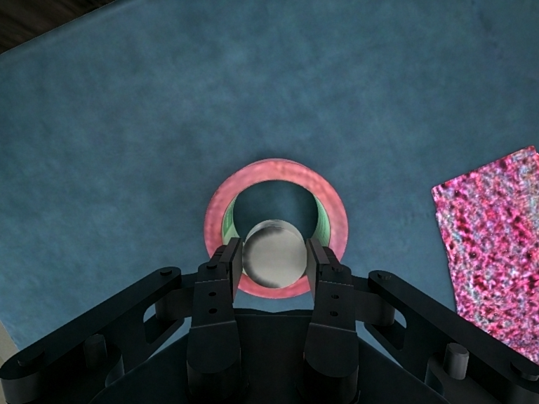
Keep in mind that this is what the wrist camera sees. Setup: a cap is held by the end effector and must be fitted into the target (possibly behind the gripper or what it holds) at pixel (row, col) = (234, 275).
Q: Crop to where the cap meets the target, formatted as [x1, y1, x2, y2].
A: [190, 150, 420, 380]
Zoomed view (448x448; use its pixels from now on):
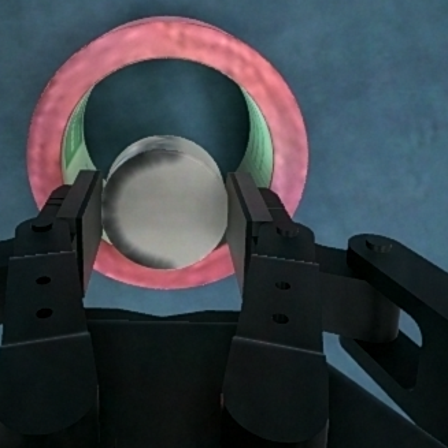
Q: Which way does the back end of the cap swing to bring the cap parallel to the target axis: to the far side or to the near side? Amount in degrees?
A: 0.8 degrees to the far side
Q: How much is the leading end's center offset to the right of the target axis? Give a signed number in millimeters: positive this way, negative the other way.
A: -0.7
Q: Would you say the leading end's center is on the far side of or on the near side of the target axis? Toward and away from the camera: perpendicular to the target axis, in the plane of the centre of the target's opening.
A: Far side
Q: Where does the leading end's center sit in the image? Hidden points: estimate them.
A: (164, 190)
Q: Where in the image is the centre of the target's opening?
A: (166, 163)
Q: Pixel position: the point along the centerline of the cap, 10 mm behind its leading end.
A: (164, 201)
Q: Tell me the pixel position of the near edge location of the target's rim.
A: (166, 56)
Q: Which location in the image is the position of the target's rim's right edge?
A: (274, 163)
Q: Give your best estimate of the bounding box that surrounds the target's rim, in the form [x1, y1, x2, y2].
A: [60, 57, 273, 259]
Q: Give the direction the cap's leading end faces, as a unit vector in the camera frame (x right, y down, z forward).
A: [0.02, -0.19, 0.98]
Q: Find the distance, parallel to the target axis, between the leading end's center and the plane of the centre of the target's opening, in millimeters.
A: 4.9 mm
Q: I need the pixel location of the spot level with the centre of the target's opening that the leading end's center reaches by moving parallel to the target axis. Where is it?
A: (164, 185)
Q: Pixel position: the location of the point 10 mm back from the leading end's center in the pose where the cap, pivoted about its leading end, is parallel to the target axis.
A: (164, 202)
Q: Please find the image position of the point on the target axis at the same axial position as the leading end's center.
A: (166, 168)
